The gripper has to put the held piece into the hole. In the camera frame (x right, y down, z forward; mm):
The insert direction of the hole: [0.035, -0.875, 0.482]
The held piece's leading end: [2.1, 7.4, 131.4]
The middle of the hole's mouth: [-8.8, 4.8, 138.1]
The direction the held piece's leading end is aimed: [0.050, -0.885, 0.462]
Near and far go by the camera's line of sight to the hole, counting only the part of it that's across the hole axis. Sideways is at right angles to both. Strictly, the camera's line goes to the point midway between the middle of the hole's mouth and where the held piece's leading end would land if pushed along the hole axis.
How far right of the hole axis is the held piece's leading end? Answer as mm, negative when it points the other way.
10.8
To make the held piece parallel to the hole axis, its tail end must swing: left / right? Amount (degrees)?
Right, 0.8°
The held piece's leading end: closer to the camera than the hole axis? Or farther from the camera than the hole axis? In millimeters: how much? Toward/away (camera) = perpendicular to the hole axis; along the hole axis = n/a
Closer, 5.1 mm
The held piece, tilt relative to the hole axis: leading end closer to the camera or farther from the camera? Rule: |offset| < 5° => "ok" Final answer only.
ok
